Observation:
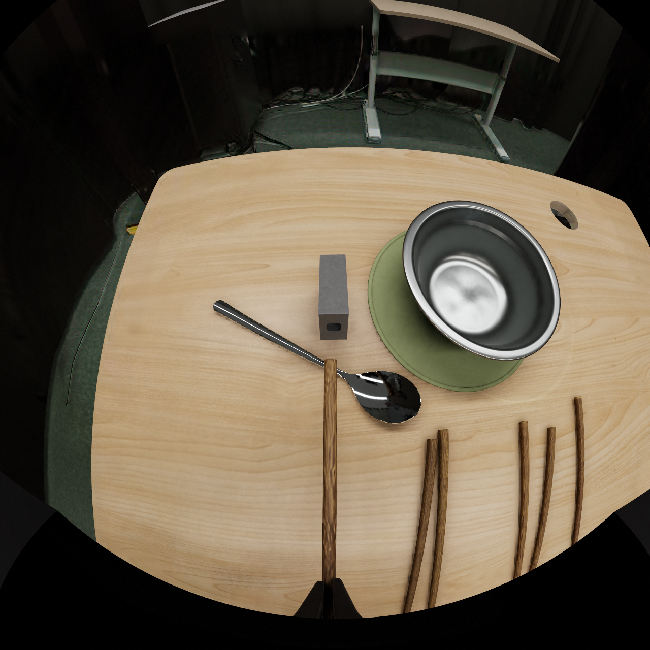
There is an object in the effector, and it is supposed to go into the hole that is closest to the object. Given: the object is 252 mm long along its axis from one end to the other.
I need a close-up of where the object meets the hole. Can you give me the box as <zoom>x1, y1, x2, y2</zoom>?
<zoom>250, 280, 390, 420</zoom>
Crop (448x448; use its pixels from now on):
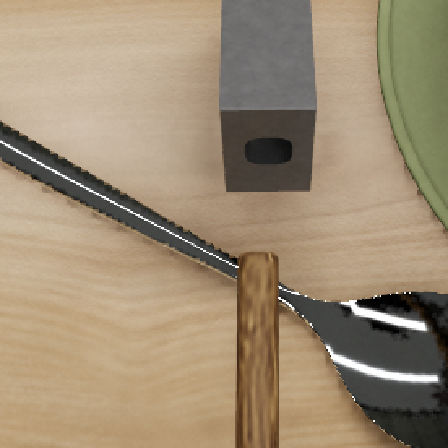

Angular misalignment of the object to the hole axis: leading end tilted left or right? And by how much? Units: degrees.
0°

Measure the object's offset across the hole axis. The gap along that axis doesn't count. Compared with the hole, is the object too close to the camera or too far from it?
Too close

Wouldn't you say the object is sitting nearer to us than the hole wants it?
Yes
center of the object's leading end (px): [258, 258]
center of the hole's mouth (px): [268, 151]
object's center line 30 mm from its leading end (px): [257, 419]
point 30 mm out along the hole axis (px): [270, 289]
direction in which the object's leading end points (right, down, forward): [0.01, -0.82, 0.57]
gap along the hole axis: 25.7 mm
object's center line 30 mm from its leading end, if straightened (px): [258, 419]
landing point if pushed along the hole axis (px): [257, 140]
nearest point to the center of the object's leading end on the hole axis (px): [270, 268]
